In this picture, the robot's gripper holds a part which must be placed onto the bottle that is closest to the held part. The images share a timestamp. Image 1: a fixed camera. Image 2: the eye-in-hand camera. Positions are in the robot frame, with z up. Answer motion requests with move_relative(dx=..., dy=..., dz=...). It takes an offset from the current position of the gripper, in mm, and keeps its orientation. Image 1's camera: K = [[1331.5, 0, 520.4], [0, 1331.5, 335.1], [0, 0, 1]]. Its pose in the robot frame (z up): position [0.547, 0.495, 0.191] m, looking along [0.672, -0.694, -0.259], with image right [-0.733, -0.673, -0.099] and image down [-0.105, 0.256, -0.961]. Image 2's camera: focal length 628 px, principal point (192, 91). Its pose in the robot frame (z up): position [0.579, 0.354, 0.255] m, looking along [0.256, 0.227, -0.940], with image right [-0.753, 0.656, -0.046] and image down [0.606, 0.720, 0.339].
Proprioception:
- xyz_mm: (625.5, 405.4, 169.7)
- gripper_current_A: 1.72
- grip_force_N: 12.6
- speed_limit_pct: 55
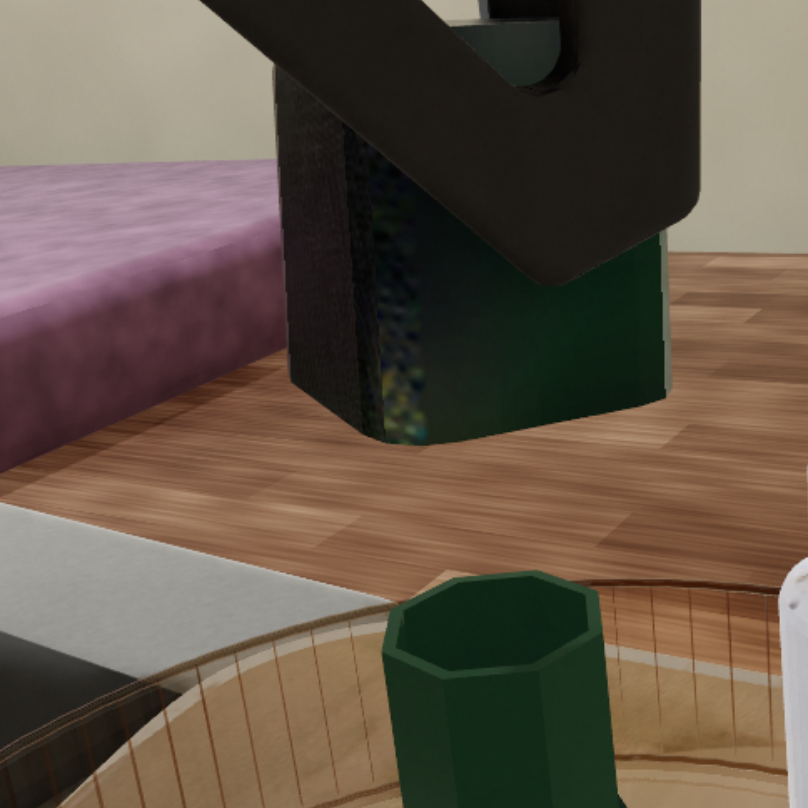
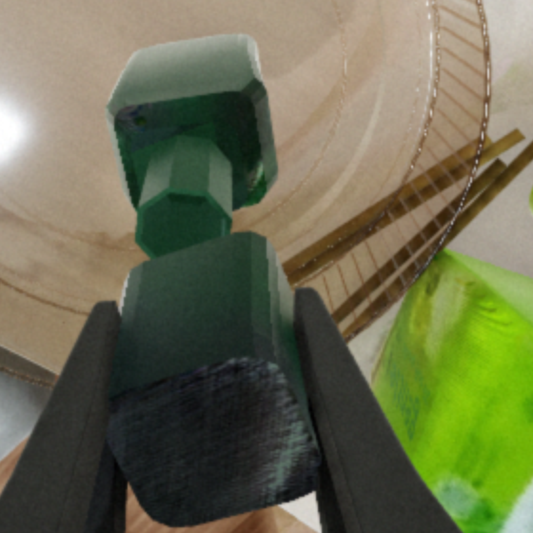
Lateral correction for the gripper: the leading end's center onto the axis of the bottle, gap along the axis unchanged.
move_relative(dx=6.3, dy=-4.9, dz=0.0)

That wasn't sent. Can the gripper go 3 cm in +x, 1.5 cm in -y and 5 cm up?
move_relative(dx=30.0, dy=-15.0, dz=50.0)
